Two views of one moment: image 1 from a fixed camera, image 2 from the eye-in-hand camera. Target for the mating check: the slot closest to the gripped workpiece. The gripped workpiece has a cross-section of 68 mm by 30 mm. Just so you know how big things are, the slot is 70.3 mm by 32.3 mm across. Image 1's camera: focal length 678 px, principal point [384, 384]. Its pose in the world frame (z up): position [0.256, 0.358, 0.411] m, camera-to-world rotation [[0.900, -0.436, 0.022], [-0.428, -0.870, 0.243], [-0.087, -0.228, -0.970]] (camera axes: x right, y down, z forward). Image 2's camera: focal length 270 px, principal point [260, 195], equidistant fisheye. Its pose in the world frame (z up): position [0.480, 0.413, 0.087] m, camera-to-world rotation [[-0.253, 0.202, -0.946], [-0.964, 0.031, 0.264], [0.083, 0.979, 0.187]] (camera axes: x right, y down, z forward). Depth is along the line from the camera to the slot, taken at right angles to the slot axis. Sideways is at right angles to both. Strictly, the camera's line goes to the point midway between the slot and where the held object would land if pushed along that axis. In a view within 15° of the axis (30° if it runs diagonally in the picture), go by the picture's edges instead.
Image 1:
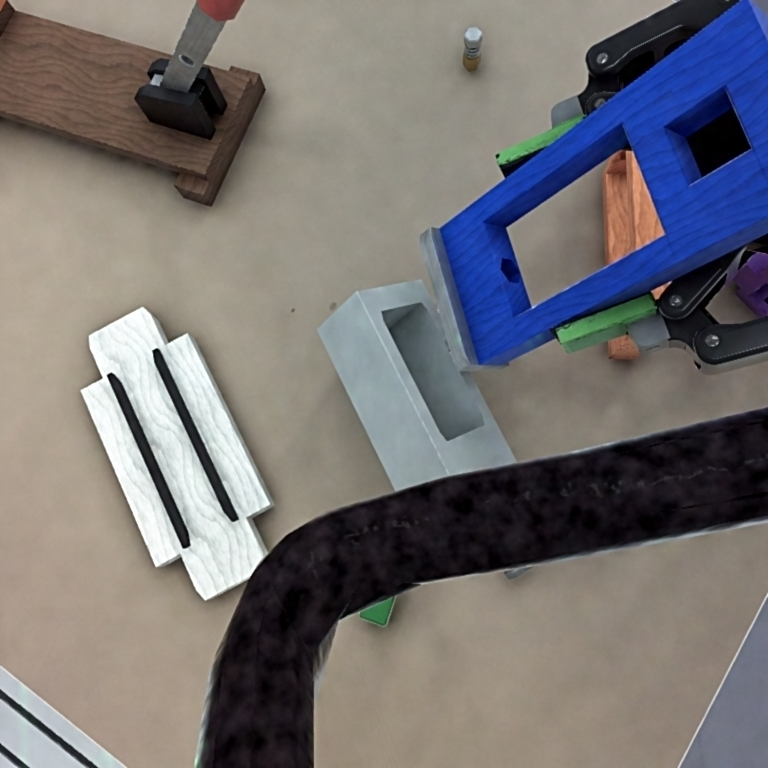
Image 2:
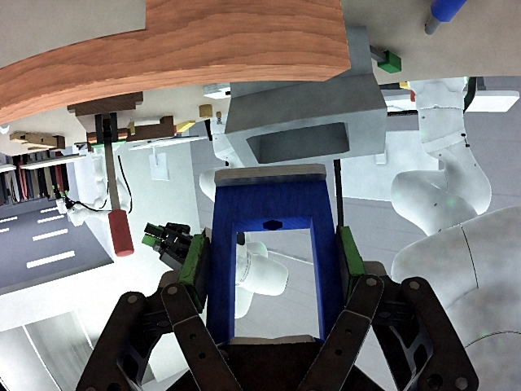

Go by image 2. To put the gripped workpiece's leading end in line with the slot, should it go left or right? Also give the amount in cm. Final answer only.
1.96 cm right

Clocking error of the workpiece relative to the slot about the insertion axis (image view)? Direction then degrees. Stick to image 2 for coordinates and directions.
CW 13 deg

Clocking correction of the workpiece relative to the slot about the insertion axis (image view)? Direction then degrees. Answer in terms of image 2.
CCW 13 deg

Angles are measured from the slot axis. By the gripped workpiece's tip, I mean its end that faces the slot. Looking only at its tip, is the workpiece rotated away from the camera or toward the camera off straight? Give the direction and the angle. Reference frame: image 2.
Away from the camera, 3°

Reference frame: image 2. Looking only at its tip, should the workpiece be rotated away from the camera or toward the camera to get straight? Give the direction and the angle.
Toward the camera, 3°
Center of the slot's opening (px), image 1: [433, 368]
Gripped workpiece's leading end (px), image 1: [458, 303]
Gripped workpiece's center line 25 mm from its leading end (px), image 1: [497, 278]
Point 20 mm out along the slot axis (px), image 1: [459, 350]
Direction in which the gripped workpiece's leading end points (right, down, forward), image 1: [-0.62, 0.35, 0.71]
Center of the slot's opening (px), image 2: [299, 144]
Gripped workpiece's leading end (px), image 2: [270, 180]
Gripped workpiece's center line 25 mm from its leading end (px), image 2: [272, 213]
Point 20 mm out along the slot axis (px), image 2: [300, 167]
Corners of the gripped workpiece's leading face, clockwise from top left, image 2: [214, 169], [325, 162], [320, 190], [223, 196]
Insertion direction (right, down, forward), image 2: [0.05, -0.86, 0.51]
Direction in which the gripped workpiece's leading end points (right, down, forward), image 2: [-0.01, -0.83, 0.56]
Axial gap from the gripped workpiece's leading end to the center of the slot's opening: 2.96 cm
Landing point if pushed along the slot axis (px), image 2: [271, 145]
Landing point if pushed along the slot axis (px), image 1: [420, 332]
